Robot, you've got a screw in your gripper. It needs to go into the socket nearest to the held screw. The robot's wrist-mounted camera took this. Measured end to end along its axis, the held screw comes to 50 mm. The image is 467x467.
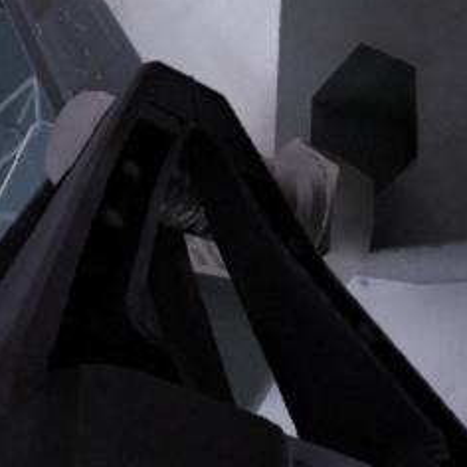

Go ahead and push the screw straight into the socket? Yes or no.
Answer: No. Swing the screw's back end 7.4° down in the image, pivoting on its leading end. Move the screw 19 mm up in the image and 3 mm away from the camera. Then guide it straight in.
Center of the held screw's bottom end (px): [325, 229]
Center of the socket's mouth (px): [360, 124]
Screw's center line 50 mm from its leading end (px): [69, 137]
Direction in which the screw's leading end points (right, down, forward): [0.78, 0.38, 0.49]
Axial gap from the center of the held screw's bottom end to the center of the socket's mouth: 6 mm
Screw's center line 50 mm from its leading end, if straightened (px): [56, 181]
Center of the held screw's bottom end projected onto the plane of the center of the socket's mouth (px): [352, 234]
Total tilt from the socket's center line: 7.4°
